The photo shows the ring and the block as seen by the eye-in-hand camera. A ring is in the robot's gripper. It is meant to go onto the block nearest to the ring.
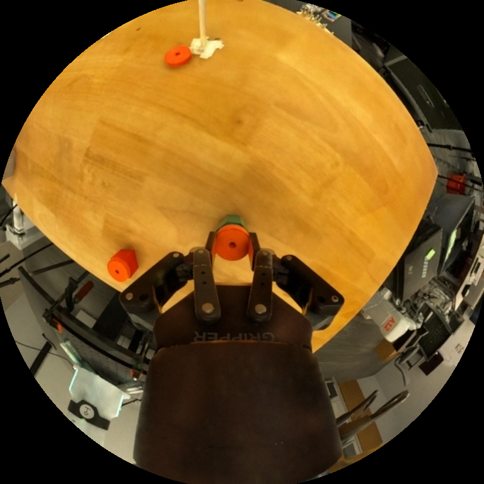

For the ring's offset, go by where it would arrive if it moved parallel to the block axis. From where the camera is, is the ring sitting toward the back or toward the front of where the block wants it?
front
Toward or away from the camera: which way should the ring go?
Away from the camera
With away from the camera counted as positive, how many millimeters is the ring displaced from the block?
-2.5 mm
